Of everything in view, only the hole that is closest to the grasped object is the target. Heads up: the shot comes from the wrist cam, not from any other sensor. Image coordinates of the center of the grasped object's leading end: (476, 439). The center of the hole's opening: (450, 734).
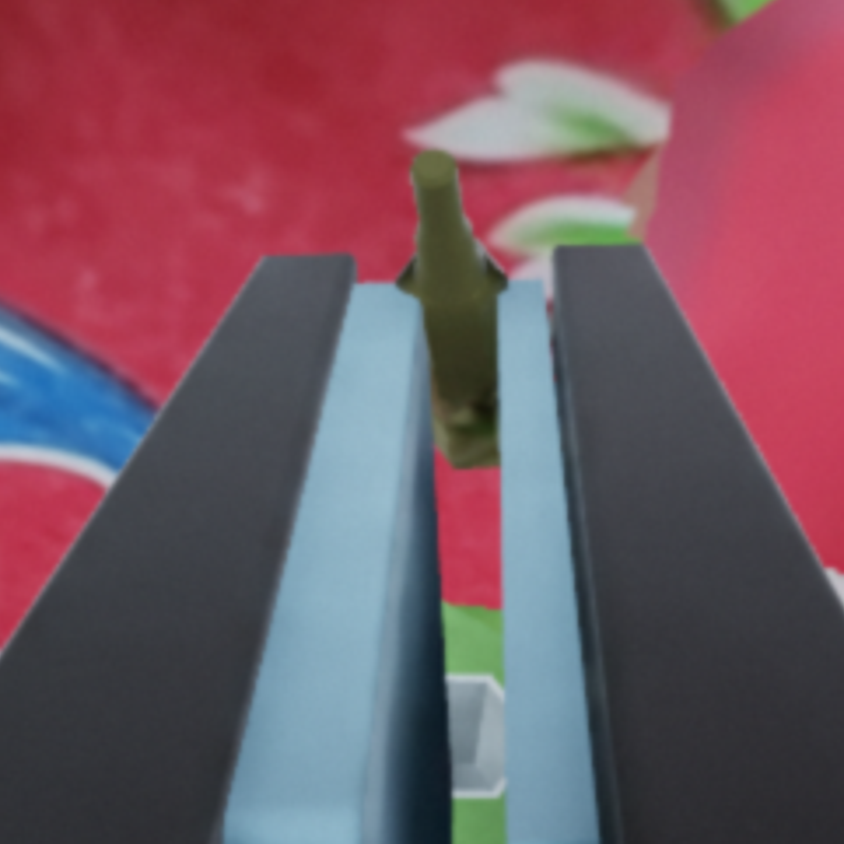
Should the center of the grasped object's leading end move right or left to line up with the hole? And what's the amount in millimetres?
Right, 0.4 mm

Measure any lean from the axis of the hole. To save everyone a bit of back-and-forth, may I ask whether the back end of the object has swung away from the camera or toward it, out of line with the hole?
Toward

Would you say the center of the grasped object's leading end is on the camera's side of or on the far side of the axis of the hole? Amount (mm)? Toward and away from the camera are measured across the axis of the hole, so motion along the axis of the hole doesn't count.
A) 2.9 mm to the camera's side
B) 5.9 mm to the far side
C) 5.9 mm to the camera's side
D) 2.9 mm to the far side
D

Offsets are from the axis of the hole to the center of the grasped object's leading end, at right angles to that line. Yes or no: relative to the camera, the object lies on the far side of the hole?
Yes
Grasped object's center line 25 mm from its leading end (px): (432, 163)
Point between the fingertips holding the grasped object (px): (467, 561)
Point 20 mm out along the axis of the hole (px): (466, 595)
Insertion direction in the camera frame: [-0.08, 0.55, 0.83]
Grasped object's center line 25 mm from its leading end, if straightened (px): (514, 81)
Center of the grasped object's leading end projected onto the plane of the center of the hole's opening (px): (449, 694)
